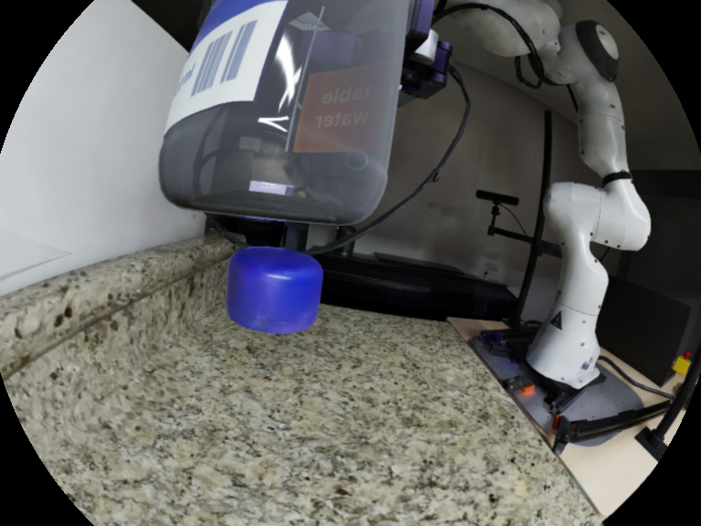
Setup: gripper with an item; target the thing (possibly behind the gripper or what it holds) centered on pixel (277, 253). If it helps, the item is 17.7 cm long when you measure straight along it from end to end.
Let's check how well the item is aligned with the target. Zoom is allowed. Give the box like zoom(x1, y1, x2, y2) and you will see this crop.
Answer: zoom(50, 0, 470, 420)
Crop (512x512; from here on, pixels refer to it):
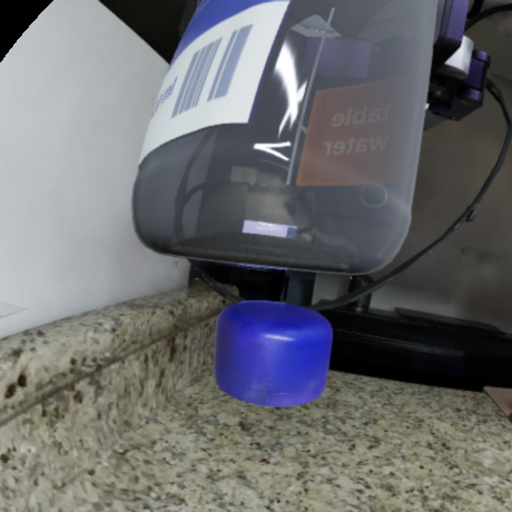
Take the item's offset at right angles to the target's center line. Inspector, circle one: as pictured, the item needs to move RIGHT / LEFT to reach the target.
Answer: Right
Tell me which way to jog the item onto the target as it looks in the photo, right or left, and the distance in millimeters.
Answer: Right, 5.8 millimeters
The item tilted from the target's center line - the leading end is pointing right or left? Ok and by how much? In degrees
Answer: 1° right
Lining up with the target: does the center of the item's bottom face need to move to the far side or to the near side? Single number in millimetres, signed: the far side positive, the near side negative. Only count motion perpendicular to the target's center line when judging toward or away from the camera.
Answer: 1.6
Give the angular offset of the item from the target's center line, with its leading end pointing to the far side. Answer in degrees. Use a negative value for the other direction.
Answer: -1
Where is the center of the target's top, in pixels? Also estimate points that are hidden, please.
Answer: (276,309)
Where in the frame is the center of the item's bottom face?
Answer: (260,261)
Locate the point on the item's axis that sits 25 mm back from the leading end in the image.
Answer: (276,161)
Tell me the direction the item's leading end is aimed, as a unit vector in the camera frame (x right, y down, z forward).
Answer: [-0.15, 0.97, 0.19]
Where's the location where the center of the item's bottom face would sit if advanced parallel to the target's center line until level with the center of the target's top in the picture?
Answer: (254,308)
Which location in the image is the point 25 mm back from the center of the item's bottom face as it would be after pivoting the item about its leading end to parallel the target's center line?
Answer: (278,161)
